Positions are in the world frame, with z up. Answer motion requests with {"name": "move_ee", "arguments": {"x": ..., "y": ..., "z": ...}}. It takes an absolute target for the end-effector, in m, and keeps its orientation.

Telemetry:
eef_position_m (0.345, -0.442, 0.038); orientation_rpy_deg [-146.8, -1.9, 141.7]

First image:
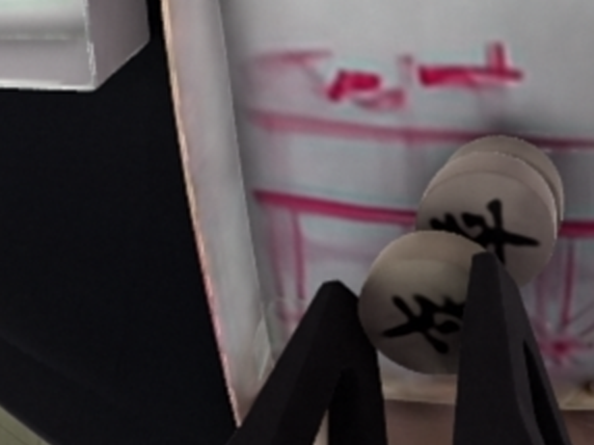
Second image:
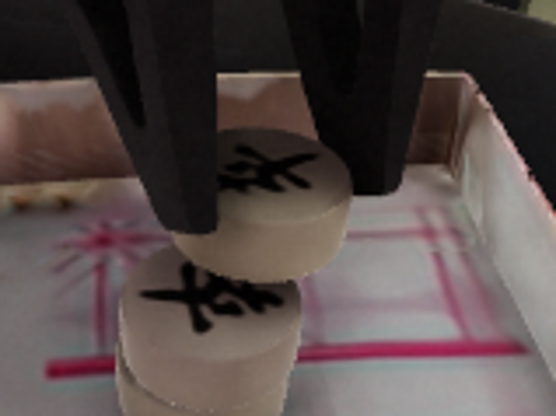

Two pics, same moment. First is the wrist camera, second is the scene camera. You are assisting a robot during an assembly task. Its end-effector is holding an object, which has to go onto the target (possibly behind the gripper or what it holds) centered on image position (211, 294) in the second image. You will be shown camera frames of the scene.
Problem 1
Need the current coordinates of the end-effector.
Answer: (0.345, -0.442, 0.038)
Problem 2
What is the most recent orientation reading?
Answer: [-146.8, -1.9, 141.7]
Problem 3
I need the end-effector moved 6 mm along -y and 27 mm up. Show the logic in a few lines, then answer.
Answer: Now at (0.345, -0.442, 0.038)
Move by (0.000, -0.006, 0.027)
x: 0.345 + 0.000 = 0.345
y: -0.442 - 0.006 = -0.448
z: 0.038 + 0.027 = 0.065
=> {"name": "move_ee", "arguments": {"x": 0.345, "y": -0.448, "z": 0.065}}
